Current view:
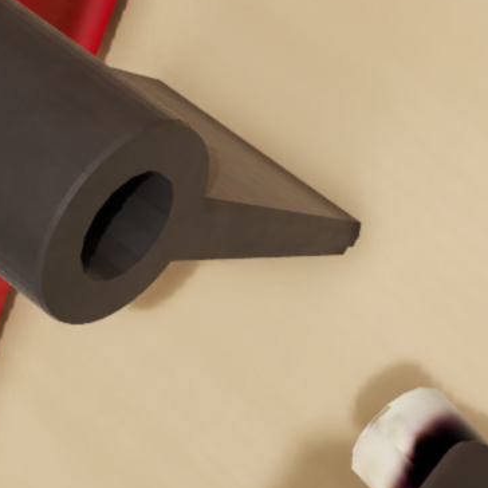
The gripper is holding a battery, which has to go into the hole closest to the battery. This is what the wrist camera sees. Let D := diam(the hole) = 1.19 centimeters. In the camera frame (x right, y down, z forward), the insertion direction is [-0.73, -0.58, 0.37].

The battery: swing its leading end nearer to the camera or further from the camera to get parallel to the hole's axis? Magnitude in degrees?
2 degrees nearer
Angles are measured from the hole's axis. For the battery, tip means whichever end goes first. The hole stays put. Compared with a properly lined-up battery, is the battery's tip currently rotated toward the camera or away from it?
The tip is rotated 2° away from the camera.
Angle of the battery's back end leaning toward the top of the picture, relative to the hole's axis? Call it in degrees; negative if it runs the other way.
-8
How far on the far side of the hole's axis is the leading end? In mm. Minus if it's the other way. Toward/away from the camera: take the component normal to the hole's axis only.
2
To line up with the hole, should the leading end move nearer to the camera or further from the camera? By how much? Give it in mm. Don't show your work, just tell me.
2 mm nearer
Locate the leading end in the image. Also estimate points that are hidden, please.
(385, 420)
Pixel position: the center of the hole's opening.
(127, 226)
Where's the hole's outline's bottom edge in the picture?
(89, 278)
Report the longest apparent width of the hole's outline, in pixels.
129
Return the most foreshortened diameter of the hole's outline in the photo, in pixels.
64
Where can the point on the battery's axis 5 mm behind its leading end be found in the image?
(422, 458)
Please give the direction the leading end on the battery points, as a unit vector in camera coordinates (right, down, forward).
[-0.62, -0.68, 0.39]
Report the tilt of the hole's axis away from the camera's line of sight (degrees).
60
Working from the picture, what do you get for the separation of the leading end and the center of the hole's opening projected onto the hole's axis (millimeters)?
31
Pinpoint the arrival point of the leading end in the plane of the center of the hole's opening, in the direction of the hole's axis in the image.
(137, 232)
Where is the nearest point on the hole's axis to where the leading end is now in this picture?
(379, 416)
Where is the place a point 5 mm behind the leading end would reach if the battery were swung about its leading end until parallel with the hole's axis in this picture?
(428, 452)
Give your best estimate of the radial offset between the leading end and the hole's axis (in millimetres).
2
